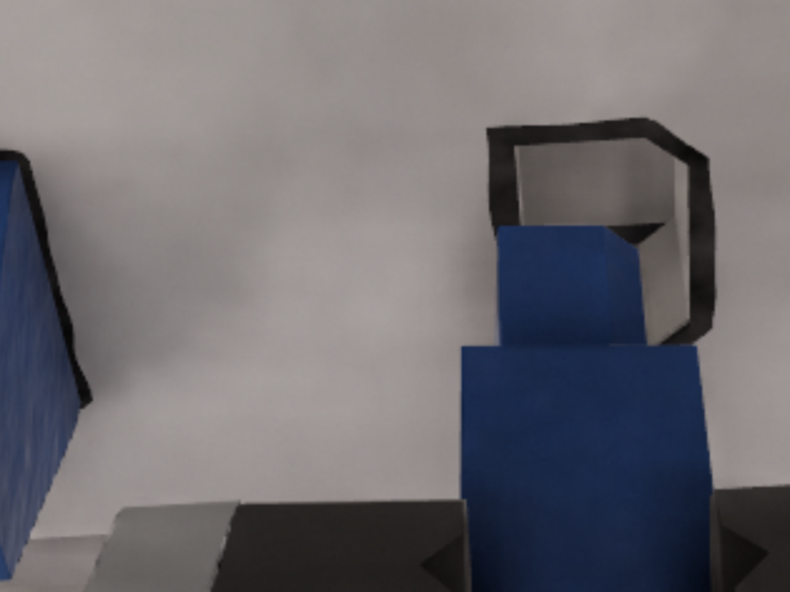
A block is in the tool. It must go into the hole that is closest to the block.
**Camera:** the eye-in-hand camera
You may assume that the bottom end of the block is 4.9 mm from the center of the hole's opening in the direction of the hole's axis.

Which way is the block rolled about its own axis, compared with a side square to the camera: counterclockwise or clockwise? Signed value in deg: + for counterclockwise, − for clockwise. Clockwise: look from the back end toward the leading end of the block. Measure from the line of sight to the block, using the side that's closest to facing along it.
-4

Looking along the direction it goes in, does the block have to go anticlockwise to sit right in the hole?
Yes

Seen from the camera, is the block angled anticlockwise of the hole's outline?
No

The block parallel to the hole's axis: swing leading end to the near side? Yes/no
no

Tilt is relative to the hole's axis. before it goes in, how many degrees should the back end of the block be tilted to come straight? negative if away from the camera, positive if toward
+4°
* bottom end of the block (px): (563, 317)
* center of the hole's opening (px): (606, 253)
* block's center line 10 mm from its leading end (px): (572, 488)
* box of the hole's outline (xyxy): [515, 139, 690, 360]
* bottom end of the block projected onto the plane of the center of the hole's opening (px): (559, 248)
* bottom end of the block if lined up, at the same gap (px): (612, 322)
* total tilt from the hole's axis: 4°
